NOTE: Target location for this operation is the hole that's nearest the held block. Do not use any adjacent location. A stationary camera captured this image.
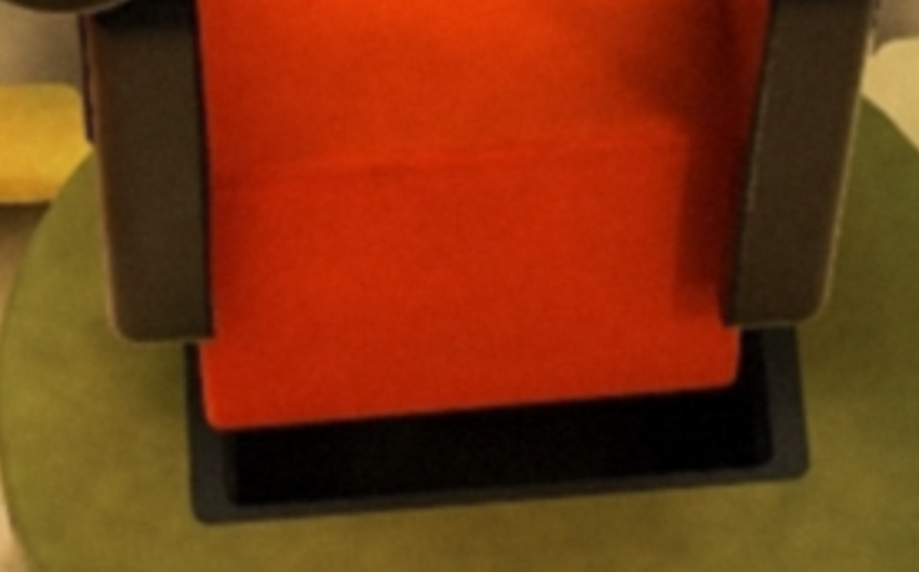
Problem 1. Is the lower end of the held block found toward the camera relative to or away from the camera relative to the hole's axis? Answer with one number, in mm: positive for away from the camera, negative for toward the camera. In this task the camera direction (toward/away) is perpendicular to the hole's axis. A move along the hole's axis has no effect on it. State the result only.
1.9
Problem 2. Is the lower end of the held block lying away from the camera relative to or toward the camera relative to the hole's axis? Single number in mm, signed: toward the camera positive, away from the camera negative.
-1.9
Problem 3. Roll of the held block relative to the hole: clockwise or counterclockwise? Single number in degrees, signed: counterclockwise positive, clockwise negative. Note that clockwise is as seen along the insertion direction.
1
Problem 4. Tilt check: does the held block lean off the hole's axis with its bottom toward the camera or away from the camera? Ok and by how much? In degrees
away, 1°
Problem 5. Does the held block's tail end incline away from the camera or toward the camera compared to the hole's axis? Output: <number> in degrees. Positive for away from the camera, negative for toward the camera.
-1
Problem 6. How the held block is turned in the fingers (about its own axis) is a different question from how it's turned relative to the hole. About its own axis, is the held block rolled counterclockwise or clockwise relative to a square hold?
counterclockwise
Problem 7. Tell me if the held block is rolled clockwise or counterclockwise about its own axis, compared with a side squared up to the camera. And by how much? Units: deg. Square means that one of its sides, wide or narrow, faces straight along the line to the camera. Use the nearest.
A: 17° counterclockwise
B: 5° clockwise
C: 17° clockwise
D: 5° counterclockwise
D
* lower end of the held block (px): (462, 302)
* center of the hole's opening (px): (491, 363)
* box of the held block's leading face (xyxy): [190, 171, 743, 436]
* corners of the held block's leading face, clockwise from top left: (190, 217), (710, 171), (743, 390), (208, 436)
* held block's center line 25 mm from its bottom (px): (460, 90)
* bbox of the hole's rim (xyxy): [213, 221, 780, 508]
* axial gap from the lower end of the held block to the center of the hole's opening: 5.0 mm
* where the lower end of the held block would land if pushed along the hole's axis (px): (464, 342)
